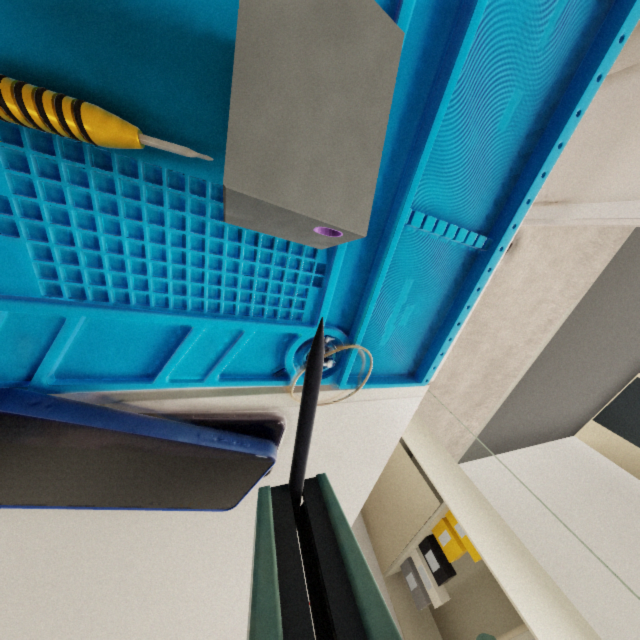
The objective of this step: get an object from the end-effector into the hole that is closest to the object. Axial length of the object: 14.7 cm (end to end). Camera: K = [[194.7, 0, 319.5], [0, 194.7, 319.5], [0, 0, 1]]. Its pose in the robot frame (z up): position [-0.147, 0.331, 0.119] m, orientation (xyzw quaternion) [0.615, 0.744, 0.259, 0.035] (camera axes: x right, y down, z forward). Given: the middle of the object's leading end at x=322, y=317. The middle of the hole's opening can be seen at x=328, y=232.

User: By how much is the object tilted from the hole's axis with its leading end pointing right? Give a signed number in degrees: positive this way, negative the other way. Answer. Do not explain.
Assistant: -0.7
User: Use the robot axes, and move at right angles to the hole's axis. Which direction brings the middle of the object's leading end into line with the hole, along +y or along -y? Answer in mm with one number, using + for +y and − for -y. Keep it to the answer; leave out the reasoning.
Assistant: -2
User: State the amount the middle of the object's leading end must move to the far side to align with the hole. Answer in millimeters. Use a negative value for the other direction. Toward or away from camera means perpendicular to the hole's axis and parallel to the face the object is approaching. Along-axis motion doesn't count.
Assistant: 2
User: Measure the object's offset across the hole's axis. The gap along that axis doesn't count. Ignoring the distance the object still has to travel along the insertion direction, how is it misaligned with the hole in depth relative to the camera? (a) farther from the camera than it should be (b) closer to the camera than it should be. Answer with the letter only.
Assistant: b
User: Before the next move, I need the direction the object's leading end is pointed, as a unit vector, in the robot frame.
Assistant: [-0.98, -0.04, -0.20]
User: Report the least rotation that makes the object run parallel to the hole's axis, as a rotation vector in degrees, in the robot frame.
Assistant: [1, -4, -2]
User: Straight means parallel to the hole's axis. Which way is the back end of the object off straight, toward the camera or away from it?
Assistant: Away from the camera, by 4.1°.
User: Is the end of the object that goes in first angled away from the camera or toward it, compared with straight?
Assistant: toward
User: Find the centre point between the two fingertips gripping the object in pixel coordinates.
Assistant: x=292, y=506
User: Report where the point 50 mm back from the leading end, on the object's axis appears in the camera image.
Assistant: x=303, y=439
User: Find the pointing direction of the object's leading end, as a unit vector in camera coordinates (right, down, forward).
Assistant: [0.15, -0.97, -0.21]
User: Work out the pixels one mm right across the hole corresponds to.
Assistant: 3.0
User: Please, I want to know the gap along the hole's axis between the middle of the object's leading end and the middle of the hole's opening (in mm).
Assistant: 28 mm
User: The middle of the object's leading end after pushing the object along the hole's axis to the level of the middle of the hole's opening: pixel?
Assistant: x=336, y=232
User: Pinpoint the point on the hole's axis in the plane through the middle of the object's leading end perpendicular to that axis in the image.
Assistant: x=314, y=315
